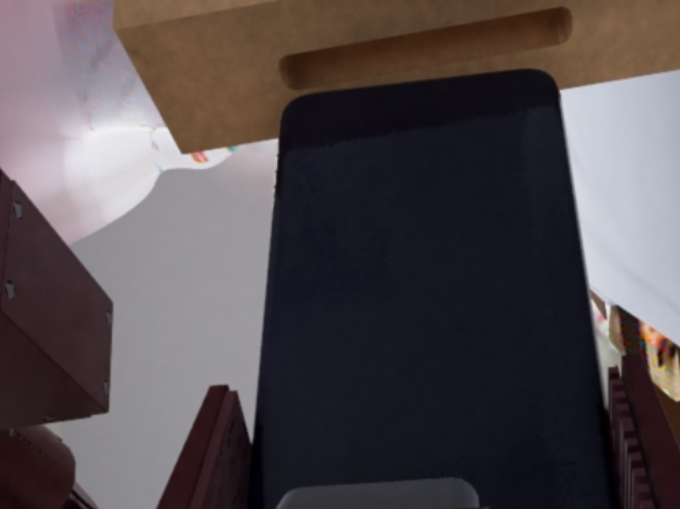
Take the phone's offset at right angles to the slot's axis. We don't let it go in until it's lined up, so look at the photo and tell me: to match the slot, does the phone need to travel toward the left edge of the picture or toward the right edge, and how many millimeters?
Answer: Toward the right edge, 4 mm
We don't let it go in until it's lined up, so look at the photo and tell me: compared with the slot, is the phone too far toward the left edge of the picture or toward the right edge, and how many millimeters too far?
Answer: Toward the left edge, 4 mm
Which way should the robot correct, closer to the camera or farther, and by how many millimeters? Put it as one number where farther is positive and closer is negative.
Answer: -2 mm
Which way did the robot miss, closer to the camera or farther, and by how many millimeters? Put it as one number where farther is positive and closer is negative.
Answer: +2 mm
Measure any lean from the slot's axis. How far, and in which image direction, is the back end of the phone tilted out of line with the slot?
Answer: 4.6° to the left
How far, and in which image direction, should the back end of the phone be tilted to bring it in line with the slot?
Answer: 4.6° to the right
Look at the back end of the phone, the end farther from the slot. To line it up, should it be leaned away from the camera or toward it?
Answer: Away
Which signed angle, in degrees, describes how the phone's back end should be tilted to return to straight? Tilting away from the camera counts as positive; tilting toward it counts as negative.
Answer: +6.6°
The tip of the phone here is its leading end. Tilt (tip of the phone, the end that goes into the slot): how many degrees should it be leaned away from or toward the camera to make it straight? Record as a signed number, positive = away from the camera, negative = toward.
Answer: -6.6°
